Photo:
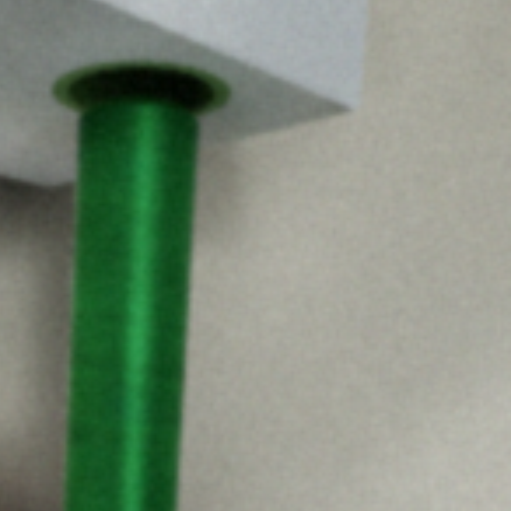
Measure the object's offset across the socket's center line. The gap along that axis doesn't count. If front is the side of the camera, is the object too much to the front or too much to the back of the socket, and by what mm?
Too much to the back, 2.6 mm.
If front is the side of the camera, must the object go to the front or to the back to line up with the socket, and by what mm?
To the front, 2.6 mm.
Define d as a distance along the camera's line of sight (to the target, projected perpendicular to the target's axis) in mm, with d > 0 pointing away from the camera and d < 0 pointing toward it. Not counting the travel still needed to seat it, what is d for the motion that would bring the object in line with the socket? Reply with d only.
-2.6
